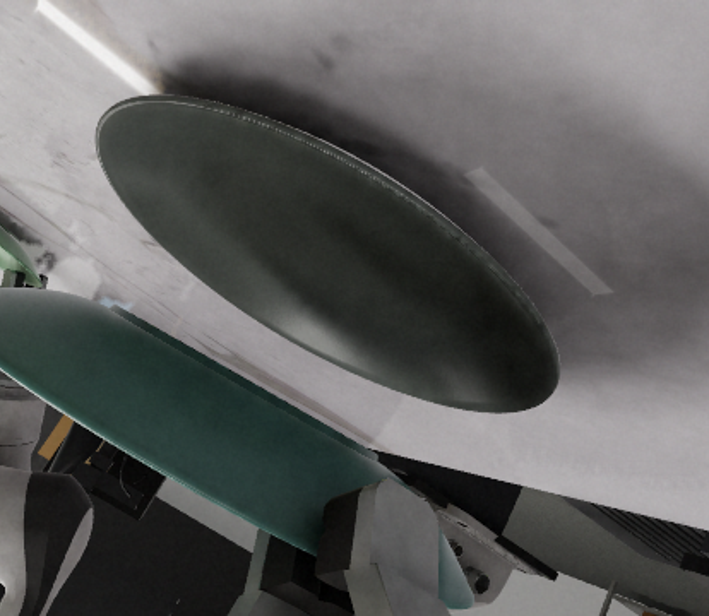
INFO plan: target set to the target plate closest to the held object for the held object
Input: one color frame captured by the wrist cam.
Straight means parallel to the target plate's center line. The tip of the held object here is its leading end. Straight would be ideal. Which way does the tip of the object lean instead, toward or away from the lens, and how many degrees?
Toward the lens, 9°
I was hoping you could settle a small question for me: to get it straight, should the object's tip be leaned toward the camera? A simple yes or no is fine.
No
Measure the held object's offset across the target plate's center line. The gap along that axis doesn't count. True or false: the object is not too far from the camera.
True
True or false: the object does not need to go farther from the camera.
False
